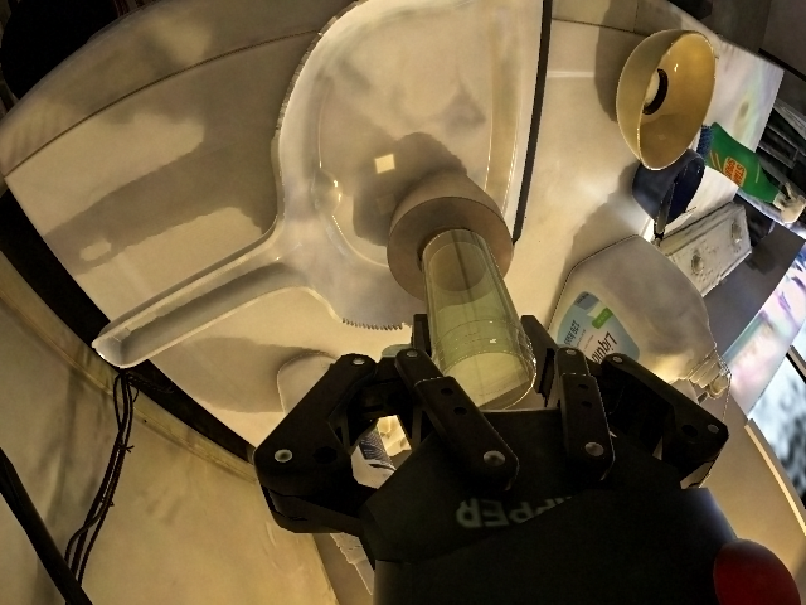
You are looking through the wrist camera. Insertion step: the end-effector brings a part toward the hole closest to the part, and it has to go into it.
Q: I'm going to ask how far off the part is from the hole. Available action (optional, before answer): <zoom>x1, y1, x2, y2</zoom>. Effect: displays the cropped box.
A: <zoom>320, 130, 640, 450</zoom>
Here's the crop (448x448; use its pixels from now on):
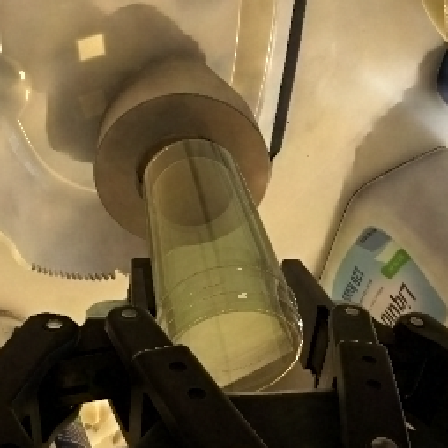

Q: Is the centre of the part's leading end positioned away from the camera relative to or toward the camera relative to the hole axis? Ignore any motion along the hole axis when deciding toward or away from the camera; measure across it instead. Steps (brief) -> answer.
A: Leading end at [191, 182], hole at [182, 177]
Gap along the axis ≈ 9.4 mm
Pushed straight in, it lands at [190, 172]
Its miss has a component of 4.4 px toward the camera
Scale that way ≈ 1.85 px/mm
Offset = 4.4 / 1.85 = 2.4 mm
Answer: toward

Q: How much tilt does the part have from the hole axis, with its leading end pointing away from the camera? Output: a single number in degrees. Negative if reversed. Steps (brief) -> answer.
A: If it were straight, the part would be seen about 32° from end-on
It's seen about 31° from end-on
Its back end leans 32 - 31 = 1° toward the camera, so its leading end points away from the camera
Answer: 1

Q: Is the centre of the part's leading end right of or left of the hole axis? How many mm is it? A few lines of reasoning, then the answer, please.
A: Leading end at [191, 182], hole at [182, 177]
Gap along the axis ≈ 9.4 mm
Pushed straight in, it lands at [190, 172]
Its miss has a component of 7.8 px right
Scale that way ≈ 2.15 px/mm
Offset = 7.8 / 2.15 = 3.6 mm
Answer: right, 3.6 mm

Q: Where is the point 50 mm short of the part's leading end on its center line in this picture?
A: [208, 250]

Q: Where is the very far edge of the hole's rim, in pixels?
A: [187, 216]

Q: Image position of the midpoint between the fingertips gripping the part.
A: [213, 280]

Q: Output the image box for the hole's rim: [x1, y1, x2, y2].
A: [133, 133, 231, 217]

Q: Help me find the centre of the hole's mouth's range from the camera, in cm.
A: 23.4 cm

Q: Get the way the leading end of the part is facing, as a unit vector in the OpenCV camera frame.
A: [0.00, -0.59, 0.81]

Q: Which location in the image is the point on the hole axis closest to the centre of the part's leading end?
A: [183, 187]

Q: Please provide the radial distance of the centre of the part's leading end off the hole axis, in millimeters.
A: 4.4 mm
